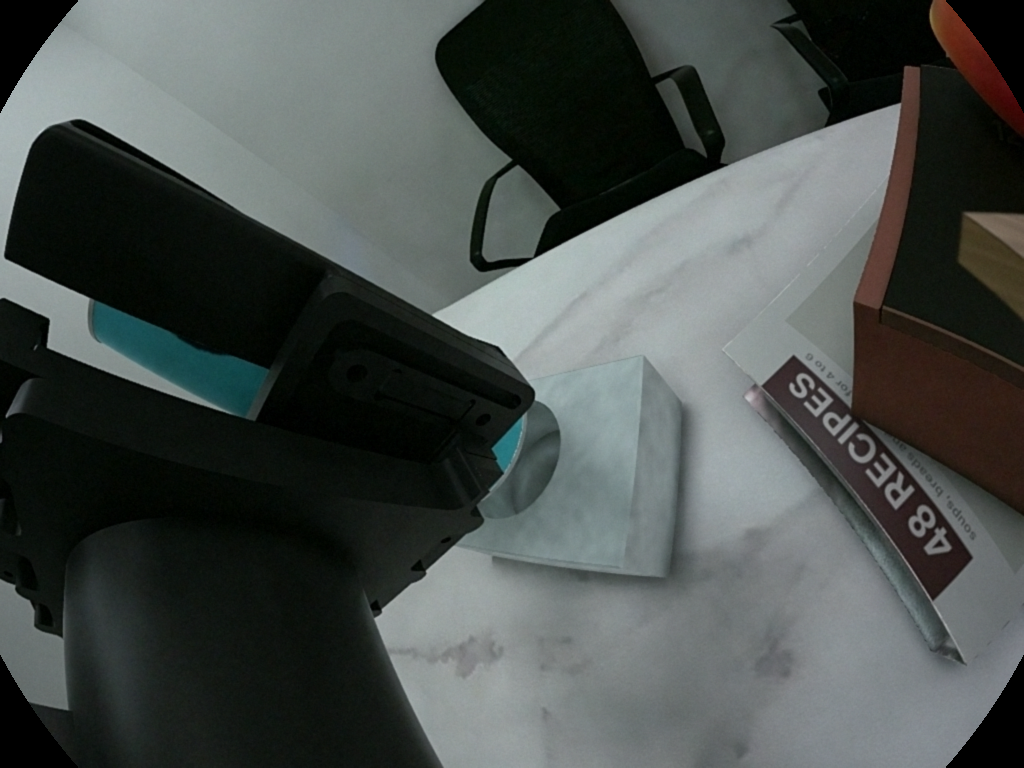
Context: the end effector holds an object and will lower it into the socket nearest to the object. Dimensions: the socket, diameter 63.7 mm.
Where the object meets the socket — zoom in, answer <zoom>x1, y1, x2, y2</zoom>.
<zoom>400, 320, 640, 560</zoom>
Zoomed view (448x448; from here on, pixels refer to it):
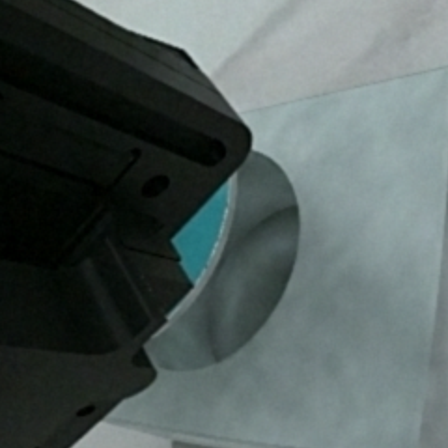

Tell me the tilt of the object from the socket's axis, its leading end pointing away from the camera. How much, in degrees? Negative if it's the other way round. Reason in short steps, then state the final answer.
Leading end at [143, 225]
10 mm back along its center line: [112, 210]
If it were straight, that would be at [114, 209]
The difference has a component of 0.8 px away from the camera
At about 2.34 px/mm, that's 0.8 / 2.34 = 0.3 mm
Its back end leans asin(0.3 / 10) = 2° that way, so its leading end points toward the camera
So: -2
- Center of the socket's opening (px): [201, 255]
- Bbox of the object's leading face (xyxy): [67, 111, 237, 347]
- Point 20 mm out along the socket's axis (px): [148, 228]
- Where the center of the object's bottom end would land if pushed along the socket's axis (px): [199, 254]
